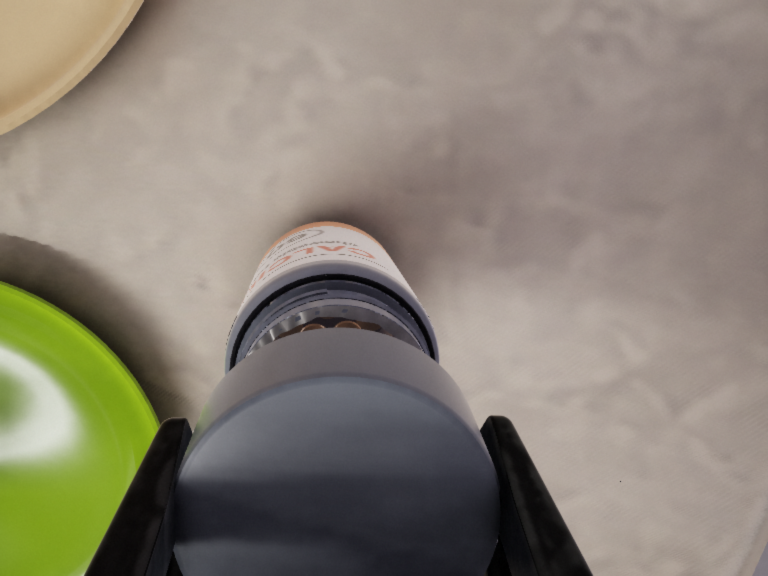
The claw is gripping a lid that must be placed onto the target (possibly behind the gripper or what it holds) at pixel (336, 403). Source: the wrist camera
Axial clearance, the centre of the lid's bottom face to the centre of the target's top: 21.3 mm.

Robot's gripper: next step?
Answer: Swing the lid's rear end 4° to the near side, pivoting on its leading end. Move the lid 2 mm to the near side. Then slide it straight on.
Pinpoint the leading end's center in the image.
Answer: (337, 461)
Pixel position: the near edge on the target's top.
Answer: (329, 305)
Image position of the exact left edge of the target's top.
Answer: (234, 412)
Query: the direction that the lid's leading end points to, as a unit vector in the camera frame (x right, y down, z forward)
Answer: [-0.07, -0.29, 0.95]
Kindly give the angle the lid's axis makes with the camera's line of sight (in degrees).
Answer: 31°
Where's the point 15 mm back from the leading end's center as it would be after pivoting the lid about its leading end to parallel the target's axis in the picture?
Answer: (341, 508)
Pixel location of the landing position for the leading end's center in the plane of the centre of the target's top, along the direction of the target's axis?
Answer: (334, 412)
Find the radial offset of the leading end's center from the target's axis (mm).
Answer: 2 mm
